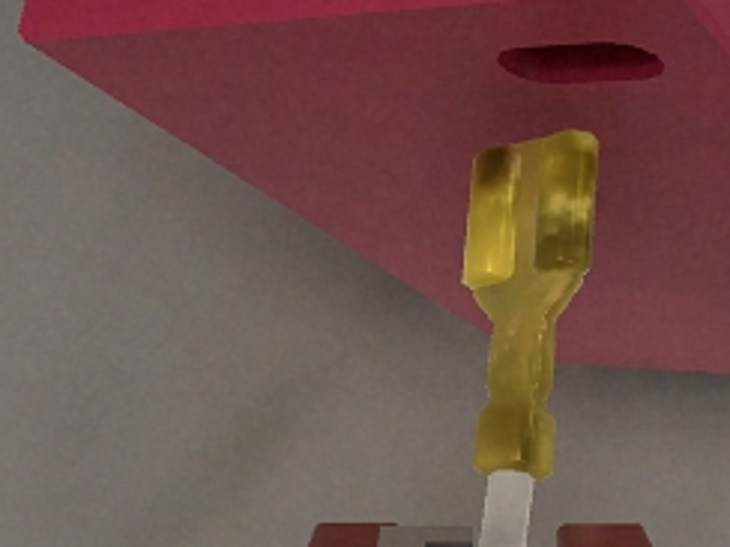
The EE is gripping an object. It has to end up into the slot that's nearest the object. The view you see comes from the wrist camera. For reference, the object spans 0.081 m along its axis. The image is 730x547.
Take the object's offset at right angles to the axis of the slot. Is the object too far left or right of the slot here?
left
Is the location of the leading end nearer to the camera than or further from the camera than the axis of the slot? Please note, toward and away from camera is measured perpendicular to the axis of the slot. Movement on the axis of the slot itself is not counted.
further
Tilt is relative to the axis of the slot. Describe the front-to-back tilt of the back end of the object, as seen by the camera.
Leaning toward the camera
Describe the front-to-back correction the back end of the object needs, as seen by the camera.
Leaning away from the camera
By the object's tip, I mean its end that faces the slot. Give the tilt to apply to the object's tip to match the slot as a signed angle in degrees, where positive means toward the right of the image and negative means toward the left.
+9°
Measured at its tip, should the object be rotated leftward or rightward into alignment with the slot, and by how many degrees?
Rightward, 9°
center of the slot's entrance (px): x=579, y=63
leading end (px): x=535, y=138
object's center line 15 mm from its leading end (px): x=526, y=410
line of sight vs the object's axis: 61 degrees
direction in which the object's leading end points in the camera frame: [0.05, -0.97, 0.24]
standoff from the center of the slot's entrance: 1.6 mm
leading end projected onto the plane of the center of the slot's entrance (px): x=541, y=110
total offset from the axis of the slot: 6.8 mm
